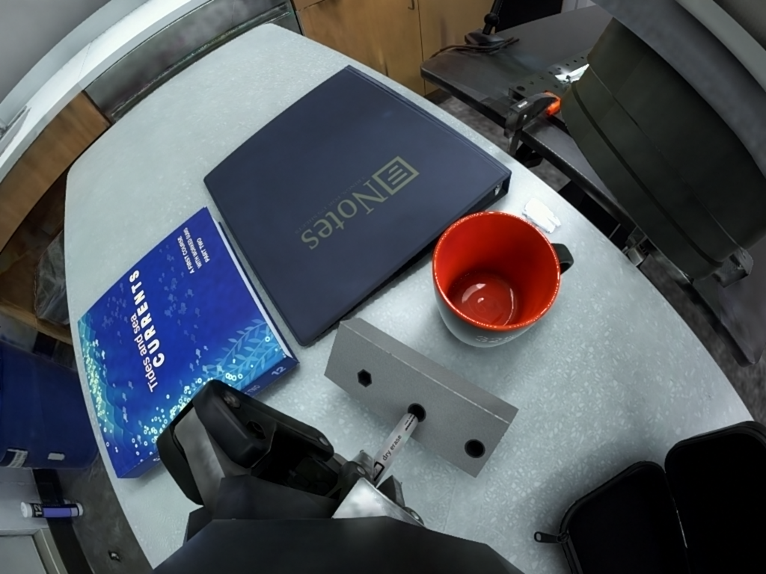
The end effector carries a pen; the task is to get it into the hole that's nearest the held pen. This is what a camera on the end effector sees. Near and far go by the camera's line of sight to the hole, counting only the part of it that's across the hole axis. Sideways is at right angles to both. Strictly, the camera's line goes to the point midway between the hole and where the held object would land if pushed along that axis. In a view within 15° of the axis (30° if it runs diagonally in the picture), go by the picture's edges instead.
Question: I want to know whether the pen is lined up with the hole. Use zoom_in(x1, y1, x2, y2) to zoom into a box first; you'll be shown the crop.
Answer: zoom_in(370, 380, 470, 480)
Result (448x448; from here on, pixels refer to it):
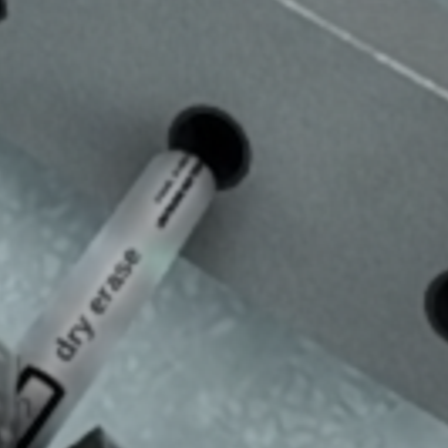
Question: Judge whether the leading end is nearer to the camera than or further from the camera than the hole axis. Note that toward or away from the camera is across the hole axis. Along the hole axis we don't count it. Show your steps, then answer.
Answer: Leading end at (182, 177), hole at (208, 148)
Gap along the axis ≈ 4.4 mm
Pushed straight in, it lands at (198, 166)
Its miss has a component of 19.6 px further from the camera
Scale that way ≈ 5.71 px/mm
Offset = 19.6 / 5.71 = 3.4 mm
Answer: Further
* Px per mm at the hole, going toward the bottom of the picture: 7.0
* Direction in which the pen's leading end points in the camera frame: [0.43, -0.25, 0.87]
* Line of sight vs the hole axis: 36 degrees
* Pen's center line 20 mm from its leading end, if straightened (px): (107, 232)
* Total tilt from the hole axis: 13 degrees
